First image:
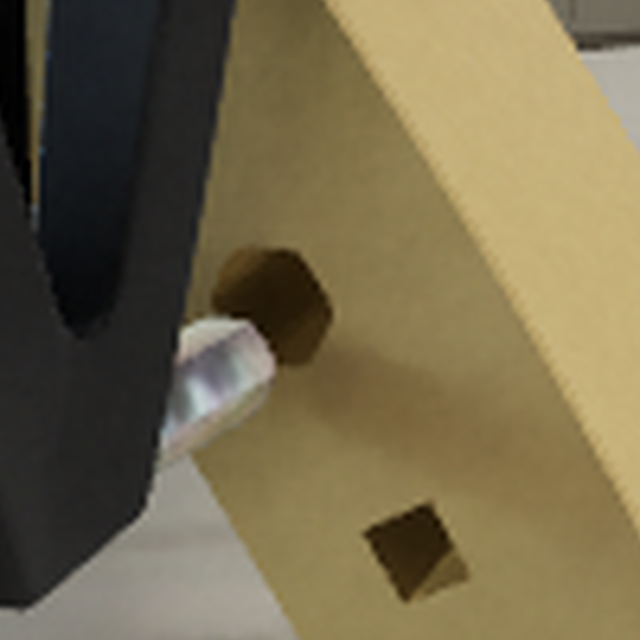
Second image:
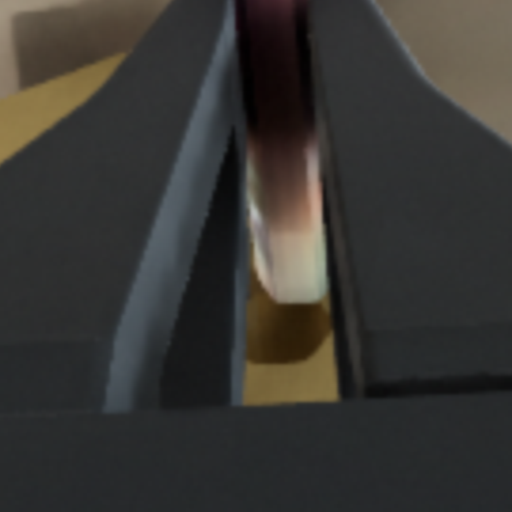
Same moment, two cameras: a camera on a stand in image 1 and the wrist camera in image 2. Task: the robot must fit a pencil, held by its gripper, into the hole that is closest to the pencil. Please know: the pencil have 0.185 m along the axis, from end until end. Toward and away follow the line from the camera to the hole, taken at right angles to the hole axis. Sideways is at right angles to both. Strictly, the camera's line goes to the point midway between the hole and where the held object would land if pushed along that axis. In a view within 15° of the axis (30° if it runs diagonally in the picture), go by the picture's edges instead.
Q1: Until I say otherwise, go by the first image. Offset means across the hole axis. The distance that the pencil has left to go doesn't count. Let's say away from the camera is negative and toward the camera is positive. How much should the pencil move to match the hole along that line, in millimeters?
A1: +3.5 mm
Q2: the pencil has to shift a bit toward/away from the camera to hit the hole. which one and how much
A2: toward, 3.5 mm
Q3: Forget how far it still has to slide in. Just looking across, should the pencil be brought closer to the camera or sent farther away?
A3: closer
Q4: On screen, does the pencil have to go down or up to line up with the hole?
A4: Up
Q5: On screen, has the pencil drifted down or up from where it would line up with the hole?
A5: Down
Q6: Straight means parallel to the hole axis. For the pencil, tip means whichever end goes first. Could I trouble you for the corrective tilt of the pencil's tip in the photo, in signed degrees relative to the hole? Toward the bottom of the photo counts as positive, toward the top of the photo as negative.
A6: -5.7°
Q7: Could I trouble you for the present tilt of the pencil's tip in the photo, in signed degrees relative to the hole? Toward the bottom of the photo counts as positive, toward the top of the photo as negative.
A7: +5.7°
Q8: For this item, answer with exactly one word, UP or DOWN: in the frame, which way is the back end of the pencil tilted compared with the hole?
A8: UP
